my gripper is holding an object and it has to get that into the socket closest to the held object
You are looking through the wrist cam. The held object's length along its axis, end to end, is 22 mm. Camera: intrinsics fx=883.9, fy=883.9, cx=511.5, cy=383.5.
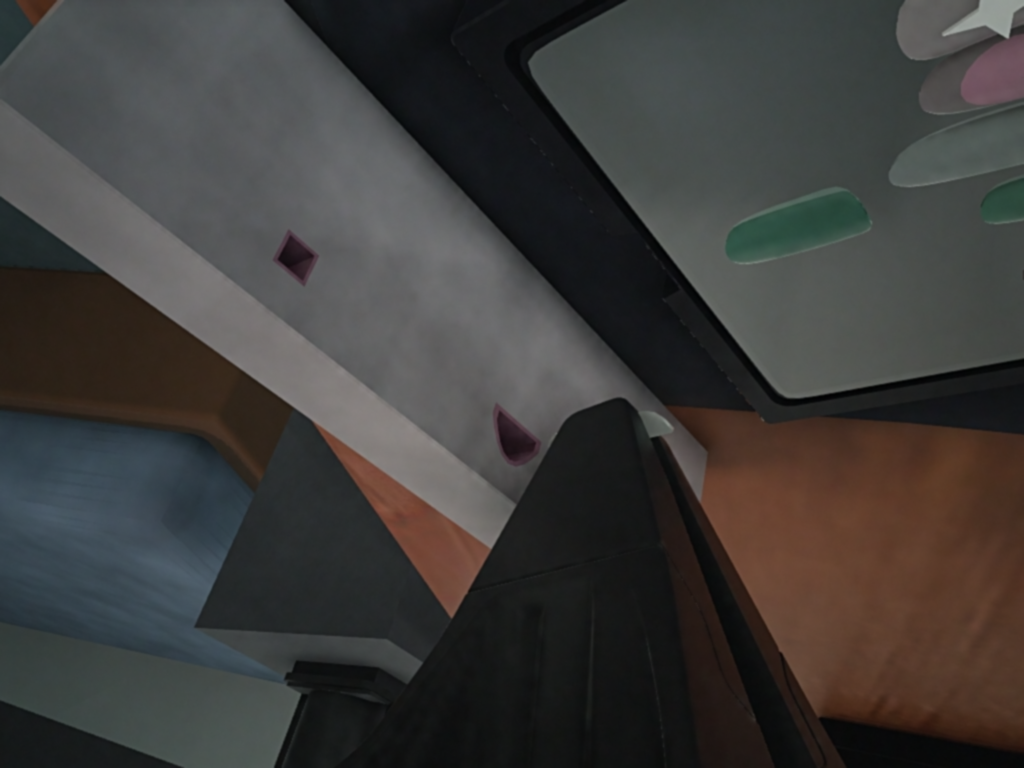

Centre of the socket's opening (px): (513, 442)
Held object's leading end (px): (550, 447)
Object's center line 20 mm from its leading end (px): (658, 426)
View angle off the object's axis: 53 degrees
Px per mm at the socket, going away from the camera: 3.8
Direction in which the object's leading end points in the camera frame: [-0.76, 0.19, 0.62]
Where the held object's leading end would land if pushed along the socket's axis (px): (515, 453)
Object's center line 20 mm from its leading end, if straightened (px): (658, 428)
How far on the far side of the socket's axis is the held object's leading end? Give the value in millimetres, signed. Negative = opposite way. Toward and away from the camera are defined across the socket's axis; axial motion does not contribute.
0.0
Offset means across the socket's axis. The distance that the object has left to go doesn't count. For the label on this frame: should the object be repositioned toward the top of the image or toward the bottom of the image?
Top
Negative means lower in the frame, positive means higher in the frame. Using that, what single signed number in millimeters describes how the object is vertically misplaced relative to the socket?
-1.8 mm
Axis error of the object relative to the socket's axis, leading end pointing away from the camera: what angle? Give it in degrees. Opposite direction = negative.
0
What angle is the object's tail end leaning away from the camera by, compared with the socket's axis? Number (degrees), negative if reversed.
0
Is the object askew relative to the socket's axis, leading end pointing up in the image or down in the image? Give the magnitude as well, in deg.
Down, 1 degree
